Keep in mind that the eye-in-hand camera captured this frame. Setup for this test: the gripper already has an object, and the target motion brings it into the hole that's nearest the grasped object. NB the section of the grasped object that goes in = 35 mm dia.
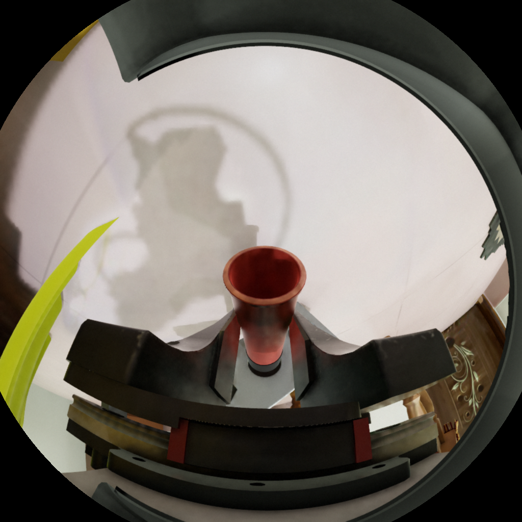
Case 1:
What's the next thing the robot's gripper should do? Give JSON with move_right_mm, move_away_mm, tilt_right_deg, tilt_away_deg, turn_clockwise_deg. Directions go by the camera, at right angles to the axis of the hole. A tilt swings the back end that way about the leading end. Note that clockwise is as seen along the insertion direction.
{"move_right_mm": 0.6, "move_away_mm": -1.7, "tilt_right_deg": 1, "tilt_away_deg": -1, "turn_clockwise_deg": 0}
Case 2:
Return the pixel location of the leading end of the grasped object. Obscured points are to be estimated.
(264, 356)
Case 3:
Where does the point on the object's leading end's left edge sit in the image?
(247, 356)
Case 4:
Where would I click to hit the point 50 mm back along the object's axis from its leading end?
(264, 336)
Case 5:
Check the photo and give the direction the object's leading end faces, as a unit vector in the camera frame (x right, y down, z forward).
[0.01, 0.75, 0.66]
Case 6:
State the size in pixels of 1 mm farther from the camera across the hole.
0.8
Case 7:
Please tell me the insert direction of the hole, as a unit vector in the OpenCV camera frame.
[0.00, 0.74, 0.68]
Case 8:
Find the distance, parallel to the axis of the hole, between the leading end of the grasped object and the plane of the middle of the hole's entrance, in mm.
Hard to tell from this far: about 1 to 25 mm. A closer look would help.
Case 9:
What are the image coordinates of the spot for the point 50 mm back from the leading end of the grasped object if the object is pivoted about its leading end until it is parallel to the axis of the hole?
(265, 337)
